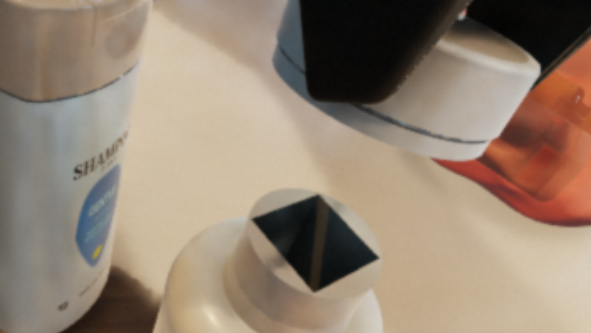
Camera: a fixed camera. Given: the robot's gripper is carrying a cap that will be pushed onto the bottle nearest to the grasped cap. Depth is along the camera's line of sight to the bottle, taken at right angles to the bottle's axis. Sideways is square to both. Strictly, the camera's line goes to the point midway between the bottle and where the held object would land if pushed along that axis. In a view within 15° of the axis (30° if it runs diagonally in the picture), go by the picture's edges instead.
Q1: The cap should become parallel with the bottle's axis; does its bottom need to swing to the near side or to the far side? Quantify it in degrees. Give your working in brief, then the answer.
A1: If it were straight, the cap would be seen about 65° from end-on
It's seen about 74° from end-on
Its rear end leans 74 - 65 = 9° to the far side, so its bottom points to the near side
Final answer: far side, 9°
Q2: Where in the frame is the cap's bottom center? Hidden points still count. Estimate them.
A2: (379, 97)
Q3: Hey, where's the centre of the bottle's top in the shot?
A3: (316, 239)
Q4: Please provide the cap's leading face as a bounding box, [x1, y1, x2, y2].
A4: [272, 46, 484, 160]
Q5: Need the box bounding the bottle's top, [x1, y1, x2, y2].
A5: [248, 188, 381, 299]
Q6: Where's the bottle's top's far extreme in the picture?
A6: (337, 200)
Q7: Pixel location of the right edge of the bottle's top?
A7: (380, 275)
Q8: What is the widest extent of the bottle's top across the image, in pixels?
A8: 146 px
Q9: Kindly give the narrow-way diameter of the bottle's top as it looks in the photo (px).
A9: 97 px
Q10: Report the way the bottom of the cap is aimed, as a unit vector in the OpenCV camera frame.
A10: [-0.33, 0.76, 0.57]
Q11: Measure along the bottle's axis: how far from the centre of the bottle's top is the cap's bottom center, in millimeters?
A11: 34.8 mm
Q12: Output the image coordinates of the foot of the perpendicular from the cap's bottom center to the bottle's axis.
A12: (394, 104)
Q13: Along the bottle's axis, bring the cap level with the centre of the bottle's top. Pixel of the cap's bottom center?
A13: (305, 232)
